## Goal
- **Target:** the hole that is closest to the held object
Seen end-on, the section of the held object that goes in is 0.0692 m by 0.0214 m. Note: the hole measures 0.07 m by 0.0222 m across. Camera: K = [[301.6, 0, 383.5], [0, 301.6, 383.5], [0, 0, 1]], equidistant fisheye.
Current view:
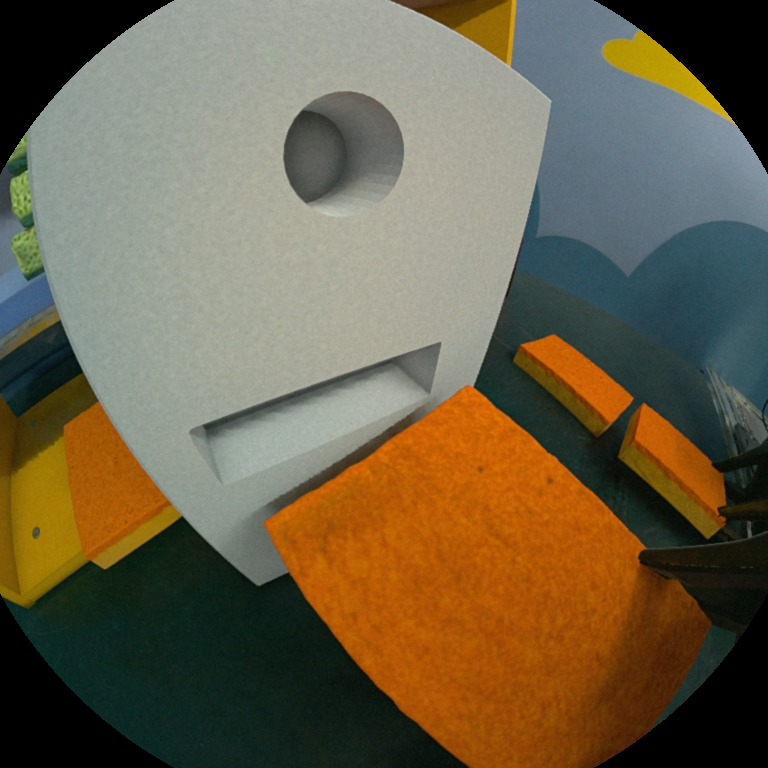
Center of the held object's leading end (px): [378, 461]
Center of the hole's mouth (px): [337, 410]
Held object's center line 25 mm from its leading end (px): [437, 529]
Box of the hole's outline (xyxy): [187, 339, 444, 488]
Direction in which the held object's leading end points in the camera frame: [-0.60, -0.60, 0.53]
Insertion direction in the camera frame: [-0.59, -0.57, 0.58]
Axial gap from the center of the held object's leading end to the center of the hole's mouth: 10.1 mm
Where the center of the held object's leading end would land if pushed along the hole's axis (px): [358, 437]
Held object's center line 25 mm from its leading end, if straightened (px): [437, 528]
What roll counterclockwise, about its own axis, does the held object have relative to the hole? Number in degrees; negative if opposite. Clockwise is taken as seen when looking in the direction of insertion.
11.4
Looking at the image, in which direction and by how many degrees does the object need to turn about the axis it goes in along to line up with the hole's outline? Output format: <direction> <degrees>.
clockwise 11.4
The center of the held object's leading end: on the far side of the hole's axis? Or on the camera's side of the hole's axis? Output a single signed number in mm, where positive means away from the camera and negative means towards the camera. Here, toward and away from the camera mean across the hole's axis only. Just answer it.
16.8
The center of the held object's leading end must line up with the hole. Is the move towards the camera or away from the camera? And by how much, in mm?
Towards, 16.8 mm
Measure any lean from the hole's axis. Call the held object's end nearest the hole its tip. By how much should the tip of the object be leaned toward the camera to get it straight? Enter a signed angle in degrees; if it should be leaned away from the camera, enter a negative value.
-3.3°
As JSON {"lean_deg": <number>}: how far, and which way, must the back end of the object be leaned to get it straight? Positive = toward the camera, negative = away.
{"lean_deg": 3.3}
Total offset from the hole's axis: 16.8 mm
